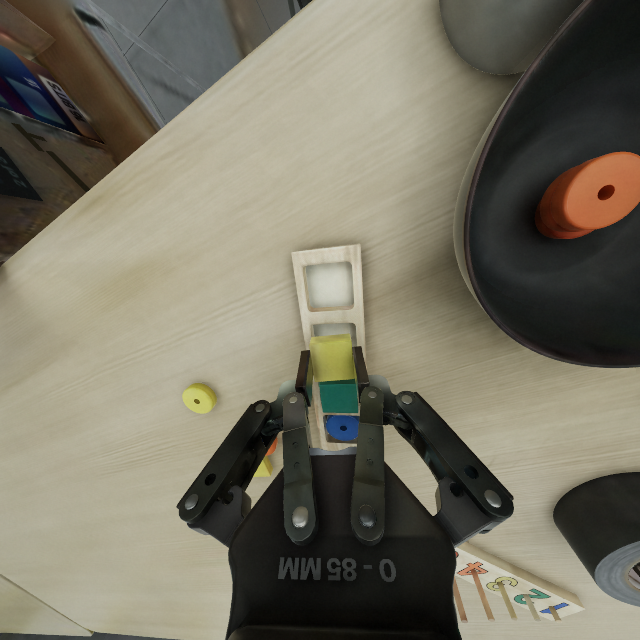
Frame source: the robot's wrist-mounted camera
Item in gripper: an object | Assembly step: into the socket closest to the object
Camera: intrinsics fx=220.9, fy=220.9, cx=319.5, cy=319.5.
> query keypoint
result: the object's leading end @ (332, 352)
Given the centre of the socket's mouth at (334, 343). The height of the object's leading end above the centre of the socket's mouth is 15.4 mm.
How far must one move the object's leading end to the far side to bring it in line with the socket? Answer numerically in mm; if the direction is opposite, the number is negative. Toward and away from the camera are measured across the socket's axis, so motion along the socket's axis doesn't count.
-0.5
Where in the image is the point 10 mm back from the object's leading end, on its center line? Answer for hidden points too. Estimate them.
(332, 358)
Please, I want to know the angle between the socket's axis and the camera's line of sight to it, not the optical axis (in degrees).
28
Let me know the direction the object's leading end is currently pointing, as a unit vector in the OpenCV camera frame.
[0.06, -0.28, 0.96]
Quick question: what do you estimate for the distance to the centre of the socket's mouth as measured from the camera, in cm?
19.9 cm
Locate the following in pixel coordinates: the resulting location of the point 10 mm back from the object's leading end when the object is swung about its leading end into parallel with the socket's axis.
(331, 359)
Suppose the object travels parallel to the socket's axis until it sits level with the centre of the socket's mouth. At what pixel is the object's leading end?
(334, 344)
